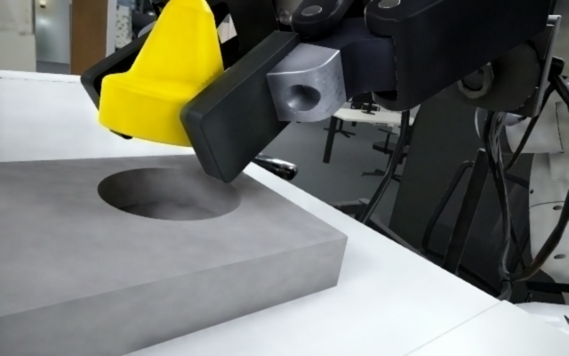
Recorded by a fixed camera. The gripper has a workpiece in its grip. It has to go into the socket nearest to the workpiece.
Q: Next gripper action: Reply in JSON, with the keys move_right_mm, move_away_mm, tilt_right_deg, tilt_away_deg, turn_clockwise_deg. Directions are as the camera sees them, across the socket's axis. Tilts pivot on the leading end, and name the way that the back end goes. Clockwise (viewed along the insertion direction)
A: {"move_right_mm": 1.5, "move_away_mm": -0.9, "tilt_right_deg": -3, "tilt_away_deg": -4, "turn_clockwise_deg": 0}
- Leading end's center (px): (172, 130)
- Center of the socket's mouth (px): (172, 190)
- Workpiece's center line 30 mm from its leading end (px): (189, 18)
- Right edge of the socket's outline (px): (241, 196)
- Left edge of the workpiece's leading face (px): (99, 118)
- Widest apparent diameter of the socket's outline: 145 px
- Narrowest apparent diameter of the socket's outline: 52 px
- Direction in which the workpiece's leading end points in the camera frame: [-0.20, 0.95, 0.24]
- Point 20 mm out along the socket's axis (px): (179, 122)
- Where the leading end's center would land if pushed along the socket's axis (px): (167, 189)
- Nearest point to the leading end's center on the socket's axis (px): (178, 132)
